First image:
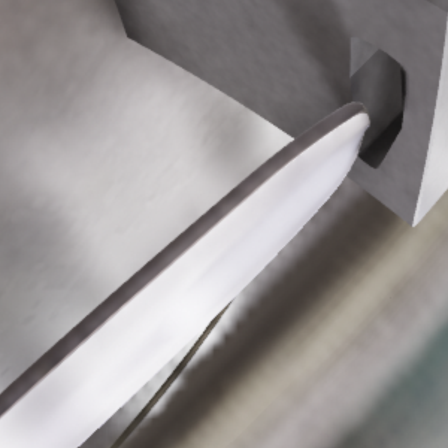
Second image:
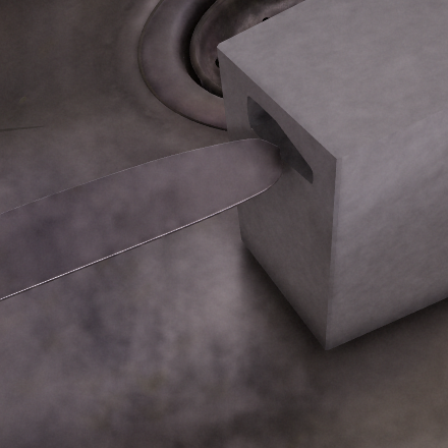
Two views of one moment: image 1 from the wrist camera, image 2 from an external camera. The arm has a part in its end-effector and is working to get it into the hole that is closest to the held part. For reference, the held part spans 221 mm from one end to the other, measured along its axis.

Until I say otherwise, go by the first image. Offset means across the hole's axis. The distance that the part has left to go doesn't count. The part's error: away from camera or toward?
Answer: Away from the camera.

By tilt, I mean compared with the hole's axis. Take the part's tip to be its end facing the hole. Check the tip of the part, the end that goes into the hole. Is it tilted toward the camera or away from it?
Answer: Away from it
